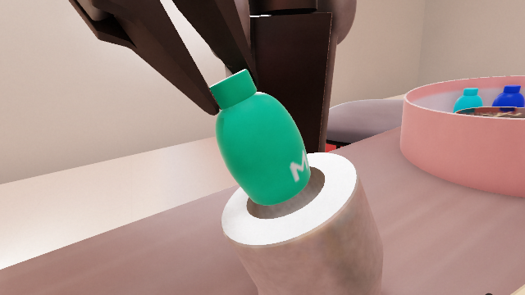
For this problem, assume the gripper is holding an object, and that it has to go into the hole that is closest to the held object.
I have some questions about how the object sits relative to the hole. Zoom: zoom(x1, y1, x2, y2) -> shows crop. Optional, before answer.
zoom(160, 55, 400, 295)
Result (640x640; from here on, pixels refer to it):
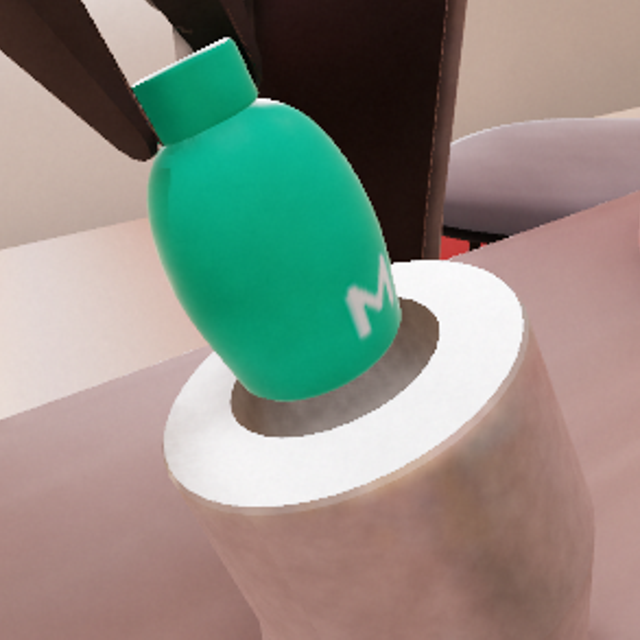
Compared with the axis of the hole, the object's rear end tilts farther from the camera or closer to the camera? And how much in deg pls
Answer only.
1° closer
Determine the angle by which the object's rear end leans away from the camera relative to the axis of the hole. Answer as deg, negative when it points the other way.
-1
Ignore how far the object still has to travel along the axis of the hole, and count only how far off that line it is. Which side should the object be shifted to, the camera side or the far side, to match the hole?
The camera side, 3.4 mm.
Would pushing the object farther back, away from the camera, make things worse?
Yes
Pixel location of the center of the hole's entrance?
(330, 358)
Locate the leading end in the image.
(322, 347)
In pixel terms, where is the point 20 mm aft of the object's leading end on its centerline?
(258, 219)
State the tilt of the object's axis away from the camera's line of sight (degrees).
61
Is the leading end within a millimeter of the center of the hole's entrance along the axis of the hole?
Yes
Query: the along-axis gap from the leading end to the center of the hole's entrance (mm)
0.2
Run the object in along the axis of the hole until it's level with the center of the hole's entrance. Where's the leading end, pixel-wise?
(322, 348)
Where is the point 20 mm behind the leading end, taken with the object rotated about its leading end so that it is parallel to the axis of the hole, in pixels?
(259, 218)
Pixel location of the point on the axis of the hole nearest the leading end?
(330, 357)
